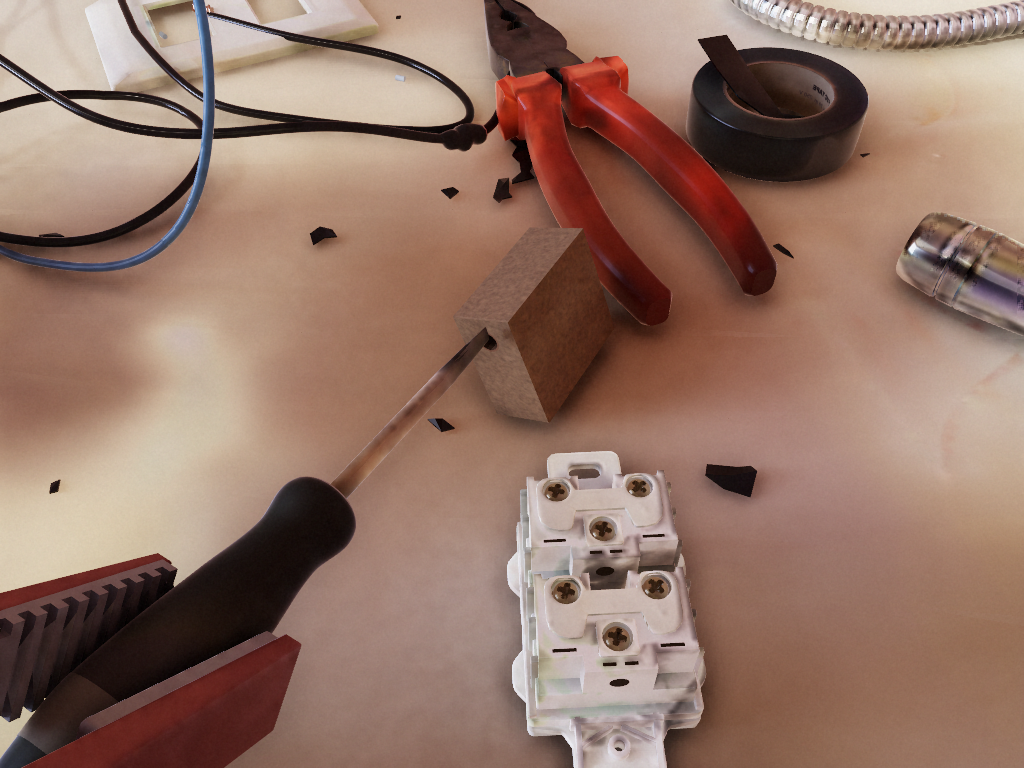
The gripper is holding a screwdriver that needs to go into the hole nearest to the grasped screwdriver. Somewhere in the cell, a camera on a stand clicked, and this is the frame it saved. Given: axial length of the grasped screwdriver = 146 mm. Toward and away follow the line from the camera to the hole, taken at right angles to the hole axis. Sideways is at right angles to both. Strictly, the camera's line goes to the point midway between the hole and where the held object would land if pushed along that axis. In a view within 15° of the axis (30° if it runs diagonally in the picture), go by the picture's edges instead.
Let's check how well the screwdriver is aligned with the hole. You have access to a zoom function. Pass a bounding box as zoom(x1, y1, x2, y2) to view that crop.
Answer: zoom(400, 220, 580, 400)
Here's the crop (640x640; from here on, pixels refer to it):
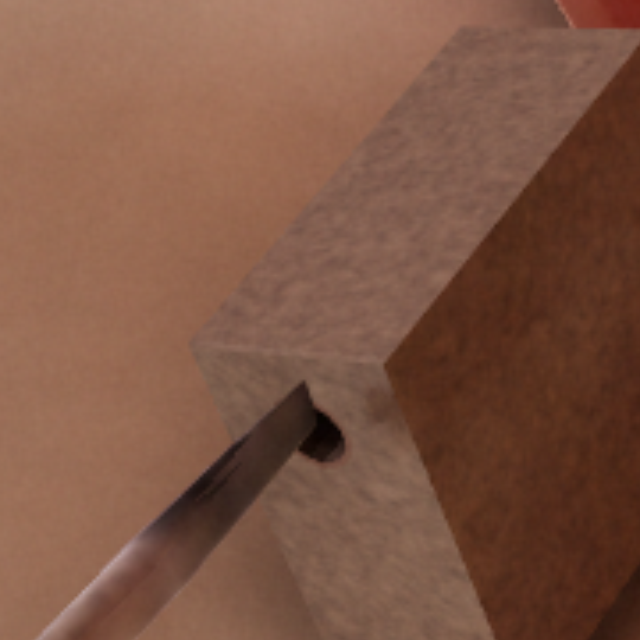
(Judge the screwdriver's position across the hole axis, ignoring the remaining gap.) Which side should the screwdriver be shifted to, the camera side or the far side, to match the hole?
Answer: The far side, 6.7 mm.
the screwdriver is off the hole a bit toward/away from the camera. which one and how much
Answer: toward, 6.7 mm
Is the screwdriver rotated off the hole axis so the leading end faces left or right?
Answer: right
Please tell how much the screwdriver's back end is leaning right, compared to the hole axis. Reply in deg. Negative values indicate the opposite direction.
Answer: -3.2
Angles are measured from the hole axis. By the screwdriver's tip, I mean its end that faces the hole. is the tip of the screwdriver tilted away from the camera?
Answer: yes
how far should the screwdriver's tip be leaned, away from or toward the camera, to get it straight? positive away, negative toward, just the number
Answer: -4.1°
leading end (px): [309, 403]
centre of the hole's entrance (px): [311, 432]
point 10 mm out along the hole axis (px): [241, 519]
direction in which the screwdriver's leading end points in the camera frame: [0.51, -0.60, 0.62]
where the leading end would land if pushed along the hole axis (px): [329, 378]
